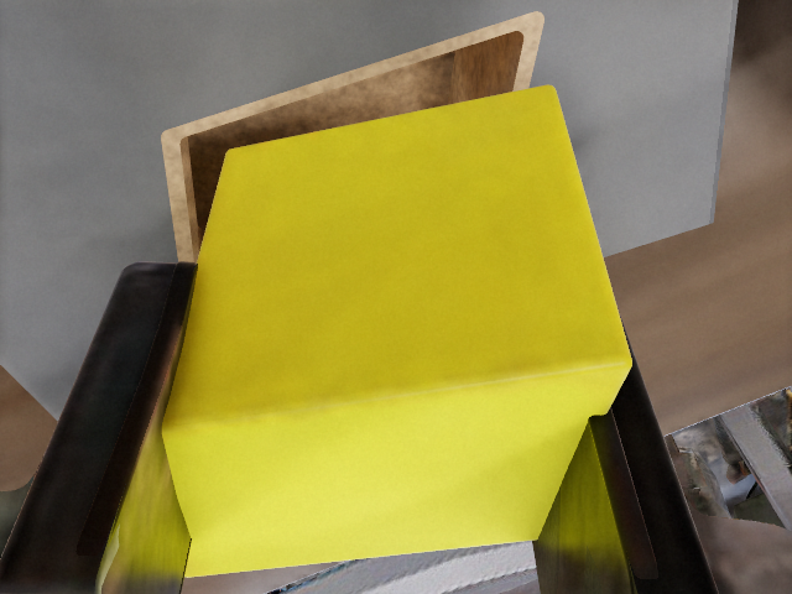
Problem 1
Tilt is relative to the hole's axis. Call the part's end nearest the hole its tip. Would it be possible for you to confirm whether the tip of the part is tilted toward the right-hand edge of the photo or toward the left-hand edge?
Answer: It is tilted toward the right-hand edge.

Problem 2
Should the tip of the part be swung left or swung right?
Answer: It should be swung left.

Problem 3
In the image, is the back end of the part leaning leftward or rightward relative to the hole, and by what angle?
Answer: Leftward, 12°

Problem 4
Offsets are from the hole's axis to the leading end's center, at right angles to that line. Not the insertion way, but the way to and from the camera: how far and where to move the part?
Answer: 2.1 mm farther from the camera

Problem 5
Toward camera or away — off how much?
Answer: 2.1 mm toward the camera.

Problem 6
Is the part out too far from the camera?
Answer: No

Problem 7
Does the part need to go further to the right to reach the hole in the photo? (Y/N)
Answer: N

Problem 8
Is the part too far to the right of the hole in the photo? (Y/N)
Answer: Y

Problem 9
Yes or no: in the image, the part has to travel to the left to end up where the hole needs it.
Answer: Yes
